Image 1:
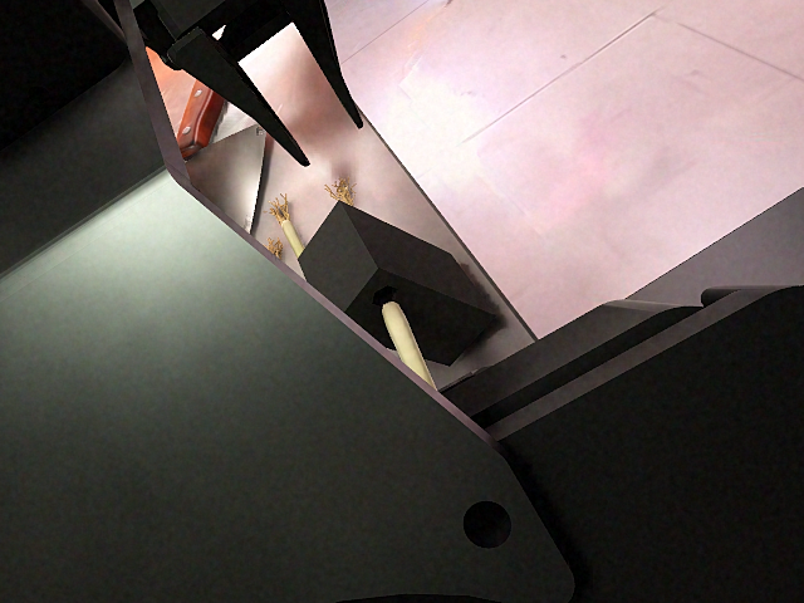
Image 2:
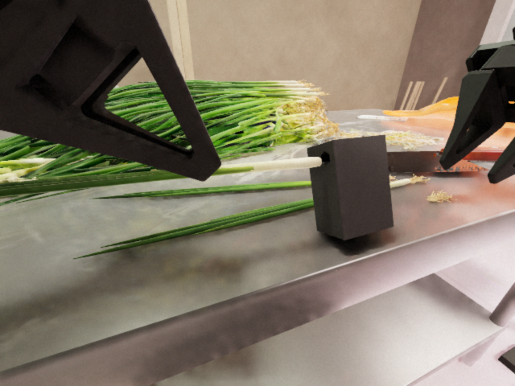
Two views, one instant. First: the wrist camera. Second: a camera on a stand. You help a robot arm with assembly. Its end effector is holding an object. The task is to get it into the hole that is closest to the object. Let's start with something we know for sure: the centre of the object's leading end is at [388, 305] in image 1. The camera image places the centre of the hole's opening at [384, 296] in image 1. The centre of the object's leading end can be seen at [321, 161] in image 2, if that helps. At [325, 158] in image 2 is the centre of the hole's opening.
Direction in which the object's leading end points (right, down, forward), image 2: [0.96, -0.12, 0.25]
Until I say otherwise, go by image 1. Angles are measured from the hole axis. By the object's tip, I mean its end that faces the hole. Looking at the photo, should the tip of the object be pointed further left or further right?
It should be pointed further left.
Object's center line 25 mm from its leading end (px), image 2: [285, 164]
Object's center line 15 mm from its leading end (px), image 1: [402, 336]
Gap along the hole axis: 0.25 cm
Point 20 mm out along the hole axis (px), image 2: [298, 161]
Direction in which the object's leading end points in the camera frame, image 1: [-0.31, -0.67, 0.68]
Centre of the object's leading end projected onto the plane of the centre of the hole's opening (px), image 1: [386, 300]
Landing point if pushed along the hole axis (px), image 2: [324, 161]
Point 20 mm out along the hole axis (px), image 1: [407, 336]
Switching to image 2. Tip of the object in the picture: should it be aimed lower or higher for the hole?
higher
